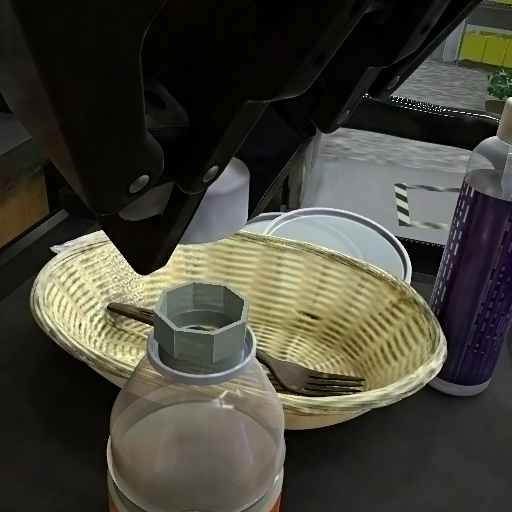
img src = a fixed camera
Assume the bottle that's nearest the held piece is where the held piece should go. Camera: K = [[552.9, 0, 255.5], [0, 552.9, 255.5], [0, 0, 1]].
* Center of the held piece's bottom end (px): (185, 214)
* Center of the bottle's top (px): (202, 305)
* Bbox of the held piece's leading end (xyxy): [121, 189, 247, 245]
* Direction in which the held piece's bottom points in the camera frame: [-0.06, 0.86, 0.51]
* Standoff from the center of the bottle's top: 28 mm
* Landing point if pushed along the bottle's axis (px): (185, 299)
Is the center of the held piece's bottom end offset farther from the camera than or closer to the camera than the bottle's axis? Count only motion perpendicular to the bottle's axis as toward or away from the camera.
Farther
